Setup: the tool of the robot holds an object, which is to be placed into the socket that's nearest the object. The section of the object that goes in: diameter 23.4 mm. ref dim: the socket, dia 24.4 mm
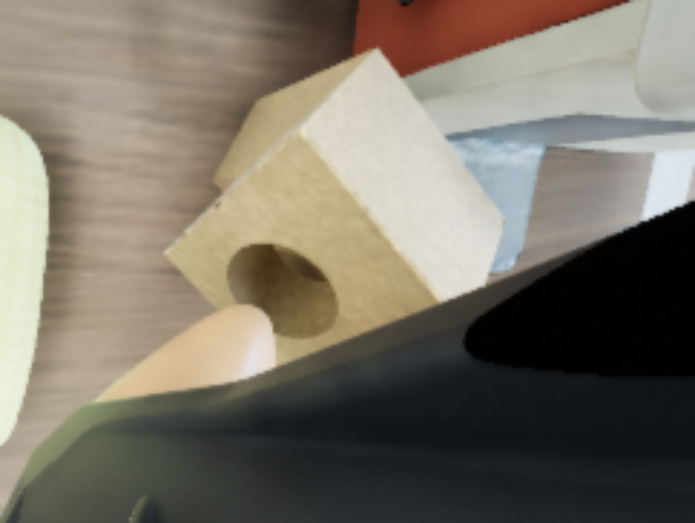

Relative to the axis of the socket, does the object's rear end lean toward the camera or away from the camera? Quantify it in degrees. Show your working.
Leading end at (256, 311)
10 mm back along its center line: (230, 354)
If it were straight, that would be at (229, 349)
The difference has a component of 4.9 px away from the camera
At about 3.16 px/mm, that's 4.9 / 3.16 = 1.6 mm
Its rear end leans asin(1.6 / 10) = 9° that way, so its leading end points toward the camera
=> Away, 9 degrees
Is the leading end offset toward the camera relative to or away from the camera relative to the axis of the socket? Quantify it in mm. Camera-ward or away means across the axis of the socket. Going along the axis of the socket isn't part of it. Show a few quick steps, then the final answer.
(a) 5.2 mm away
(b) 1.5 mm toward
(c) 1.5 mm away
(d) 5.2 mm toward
Leading end at (256, 311), socket at (279, 294)
Gap along the axis ≈ 11.1 mm
Pushed straight in, it lands at (283, 274)
Its miss has a component of 18.1 px toward the camera
Scale that way ≈ 3.48 px/mm
Offset = 18.1 / 3.48 = 5.2 mm
=> d
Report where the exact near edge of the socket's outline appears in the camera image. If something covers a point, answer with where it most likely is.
(306, 257)
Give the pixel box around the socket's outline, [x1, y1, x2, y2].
[227, 242, 338, 338]
